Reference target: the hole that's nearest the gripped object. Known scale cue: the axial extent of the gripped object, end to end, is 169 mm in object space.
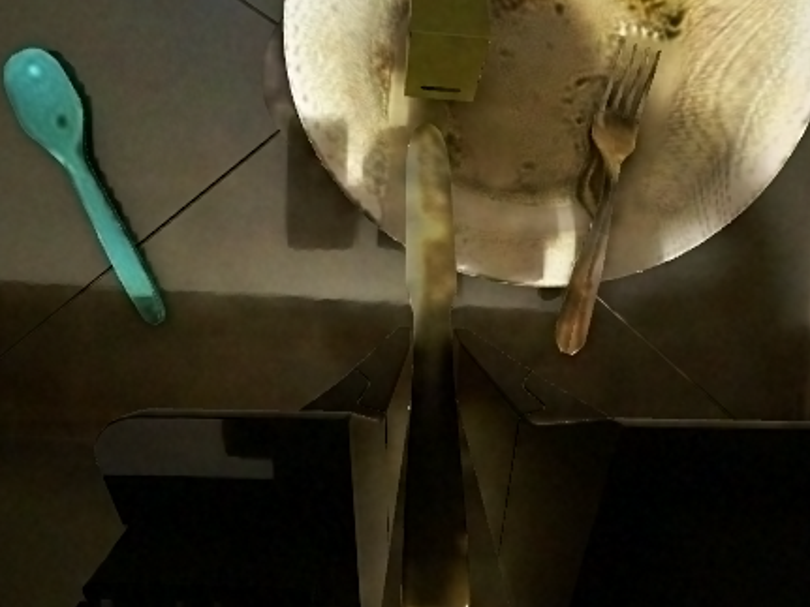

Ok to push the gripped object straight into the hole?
No. Move the gripped object 6.4 mm to the right and 1.8 mm away from the viewer. Then push it straight in.
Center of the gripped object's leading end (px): (427, 123)
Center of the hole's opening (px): (440, 89)
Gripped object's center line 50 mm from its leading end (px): (428, 219)
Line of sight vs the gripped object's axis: 41°
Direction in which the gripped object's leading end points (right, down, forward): [0.03, -0.91, 0.41]
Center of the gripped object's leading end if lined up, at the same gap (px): (441, 126)
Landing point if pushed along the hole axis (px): (426, 86)
